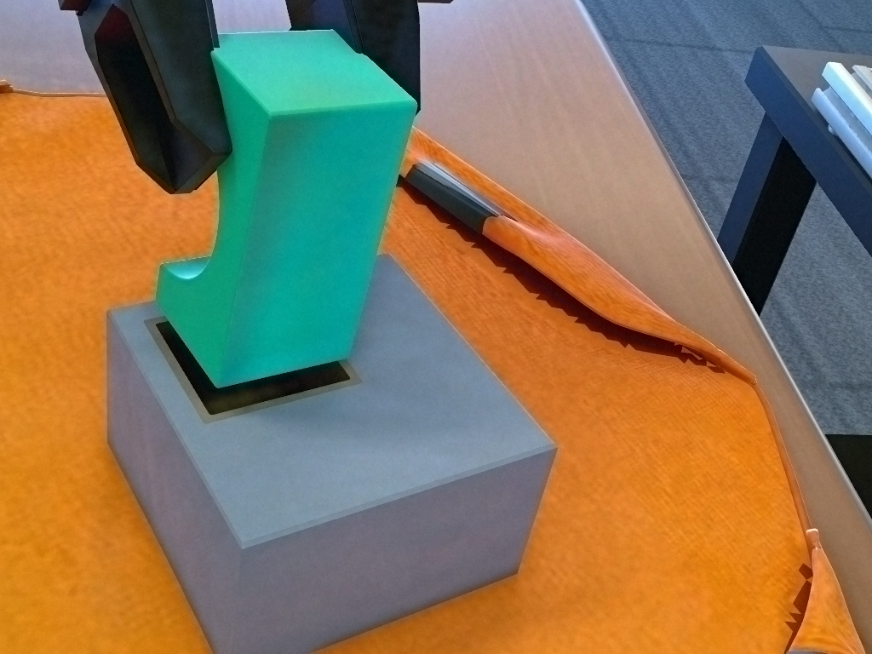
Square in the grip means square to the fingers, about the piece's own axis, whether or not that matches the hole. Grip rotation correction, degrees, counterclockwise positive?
-6°
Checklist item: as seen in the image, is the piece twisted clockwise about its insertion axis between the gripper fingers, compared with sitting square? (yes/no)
No
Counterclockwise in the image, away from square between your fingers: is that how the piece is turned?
Yes
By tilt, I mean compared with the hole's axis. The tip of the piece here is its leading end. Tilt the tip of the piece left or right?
Right
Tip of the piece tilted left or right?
Left
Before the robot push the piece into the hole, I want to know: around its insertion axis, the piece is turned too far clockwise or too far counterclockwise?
Too far counterclockwise
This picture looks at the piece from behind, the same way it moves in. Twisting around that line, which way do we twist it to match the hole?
Clockwise.
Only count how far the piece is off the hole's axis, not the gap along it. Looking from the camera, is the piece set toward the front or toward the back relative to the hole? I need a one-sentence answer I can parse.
It is set toward the back.
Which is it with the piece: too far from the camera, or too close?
Too far from the camera, 2 mm.
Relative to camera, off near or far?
Far
